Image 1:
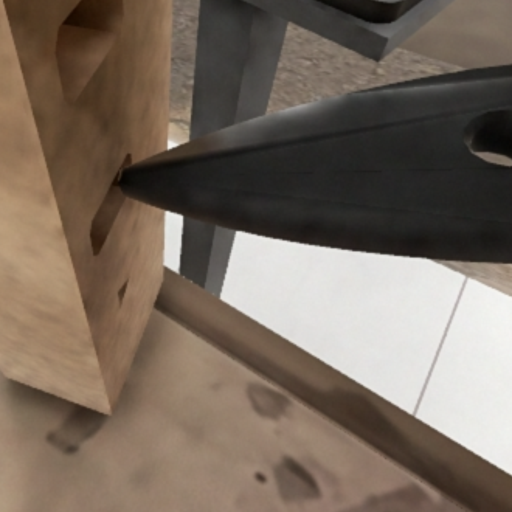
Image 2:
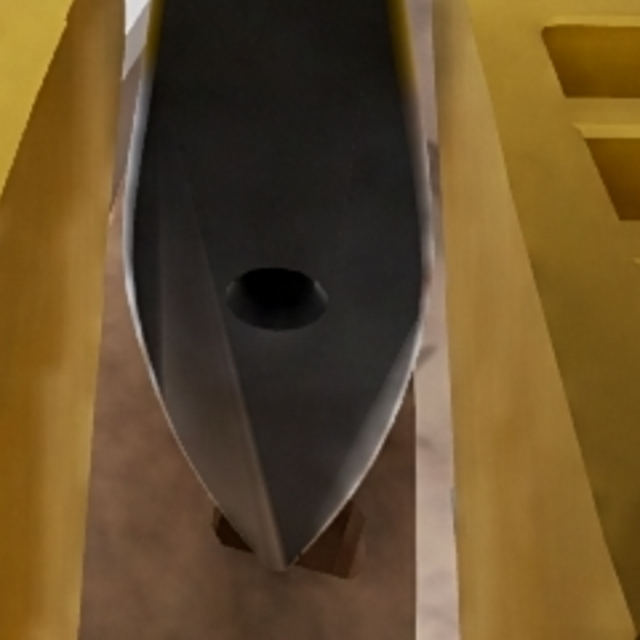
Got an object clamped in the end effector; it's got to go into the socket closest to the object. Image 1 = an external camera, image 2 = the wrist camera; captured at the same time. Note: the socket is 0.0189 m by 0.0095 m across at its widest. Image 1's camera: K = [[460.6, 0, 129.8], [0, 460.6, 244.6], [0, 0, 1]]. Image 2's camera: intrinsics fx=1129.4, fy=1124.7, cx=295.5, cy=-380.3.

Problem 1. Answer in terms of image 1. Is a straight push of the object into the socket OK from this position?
No. Swing the object's tail end 16 degrees toward the bottom of the picture and 3 degrees to the far side, pivoting on its leading end. Roll it 4 degrees clockwise, as seen from its tail end. Shift the object 3.8 mm toward the bottom of the picture and 2.7 mm to the far side. Then guide it straight in.
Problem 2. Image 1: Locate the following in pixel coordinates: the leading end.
[122, 182]
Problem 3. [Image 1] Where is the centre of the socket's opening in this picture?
[113, 203]
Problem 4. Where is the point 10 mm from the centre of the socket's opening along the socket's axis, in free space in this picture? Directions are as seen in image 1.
[168, 217]
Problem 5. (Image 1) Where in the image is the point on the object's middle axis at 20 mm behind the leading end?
[246, 174]
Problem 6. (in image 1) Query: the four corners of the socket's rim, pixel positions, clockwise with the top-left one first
[130, 146], [132, 183], [94, 261], [88, 228]
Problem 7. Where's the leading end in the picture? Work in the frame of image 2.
[278, 548]
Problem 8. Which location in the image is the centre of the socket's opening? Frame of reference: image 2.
[290, 522]
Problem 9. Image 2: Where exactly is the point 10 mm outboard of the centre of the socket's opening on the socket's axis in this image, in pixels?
[308, 460]
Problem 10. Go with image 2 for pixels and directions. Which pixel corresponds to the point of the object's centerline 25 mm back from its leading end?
[278, 424]
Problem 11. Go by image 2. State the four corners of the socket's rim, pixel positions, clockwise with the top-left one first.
[221, 464], [366, 504], [363, 584], [209, 541]
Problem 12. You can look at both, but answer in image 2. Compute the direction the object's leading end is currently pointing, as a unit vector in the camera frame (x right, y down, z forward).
[-0.01, 0.90, 0.43]
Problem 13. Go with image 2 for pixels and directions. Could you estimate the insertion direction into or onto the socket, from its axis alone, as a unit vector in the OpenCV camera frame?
[-0.22, 0.94, 0.25]
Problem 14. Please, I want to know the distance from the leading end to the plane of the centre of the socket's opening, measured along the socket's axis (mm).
1.5
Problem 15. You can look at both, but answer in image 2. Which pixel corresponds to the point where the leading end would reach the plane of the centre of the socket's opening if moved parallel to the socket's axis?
[276, 557]
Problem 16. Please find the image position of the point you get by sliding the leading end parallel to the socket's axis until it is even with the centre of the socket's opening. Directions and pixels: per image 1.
[113, 180]
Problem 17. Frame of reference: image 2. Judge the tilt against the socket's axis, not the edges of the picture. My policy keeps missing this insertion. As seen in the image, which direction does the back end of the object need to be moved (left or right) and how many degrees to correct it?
Right, 9 degrees
